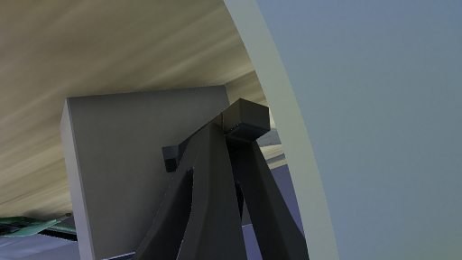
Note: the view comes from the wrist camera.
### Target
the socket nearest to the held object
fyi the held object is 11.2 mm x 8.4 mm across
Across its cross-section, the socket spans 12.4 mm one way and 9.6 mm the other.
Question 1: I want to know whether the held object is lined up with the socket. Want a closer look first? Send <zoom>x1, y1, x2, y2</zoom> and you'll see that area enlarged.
<zoom>130, 80, 270, 220</zoom>
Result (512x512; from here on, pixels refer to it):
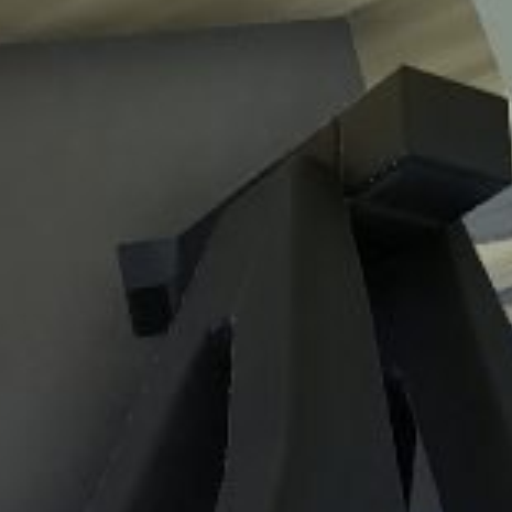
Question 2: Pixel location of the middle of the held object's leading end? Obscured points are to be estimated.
[224, 285]
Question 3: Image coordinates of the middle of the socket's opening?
[184, 282]
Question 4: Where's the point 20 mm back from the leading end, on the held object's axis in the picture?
[335, 209]
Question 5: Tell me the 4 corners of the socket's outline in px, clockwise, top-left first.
[115, 244], [230, 228], [251, 319], [134, 338]
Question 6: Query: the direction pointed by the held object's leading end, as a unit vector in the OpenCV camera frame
[-0.56, 0.39, 0.73]
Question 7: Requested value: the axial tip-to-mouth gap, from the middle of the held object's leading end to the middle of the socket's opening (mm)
4.3
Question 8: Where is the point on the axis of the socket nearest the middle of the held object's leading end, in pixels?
[197, 271]
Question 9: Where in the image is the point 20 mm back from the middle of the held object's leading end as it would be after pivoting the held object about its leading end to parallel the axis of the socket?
[297, 230]
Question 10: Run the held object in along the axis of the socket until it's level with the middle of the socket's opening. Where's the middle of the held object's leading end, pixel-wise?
[210, 296]
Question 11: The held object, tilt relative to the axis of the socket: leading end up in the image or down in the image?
Down
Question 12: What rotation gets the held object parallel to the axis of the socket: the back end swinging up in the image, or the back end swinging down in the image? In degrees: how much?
8° down
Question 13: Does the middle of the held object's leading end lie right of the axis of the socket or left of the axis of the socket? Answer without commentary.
Right
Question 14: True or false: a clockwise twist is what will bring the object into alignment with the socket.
False
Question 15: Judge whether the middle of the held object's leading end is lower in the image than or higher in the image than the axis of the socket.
Lower
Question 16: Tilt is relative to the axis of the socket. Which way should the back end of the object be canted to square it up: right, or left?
It should be canted left.
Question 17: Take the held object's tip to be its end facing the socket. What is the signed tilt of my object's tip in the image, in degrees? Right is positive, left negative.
-11°
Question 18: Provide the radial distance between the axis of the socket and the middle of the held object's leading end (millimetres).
3.1
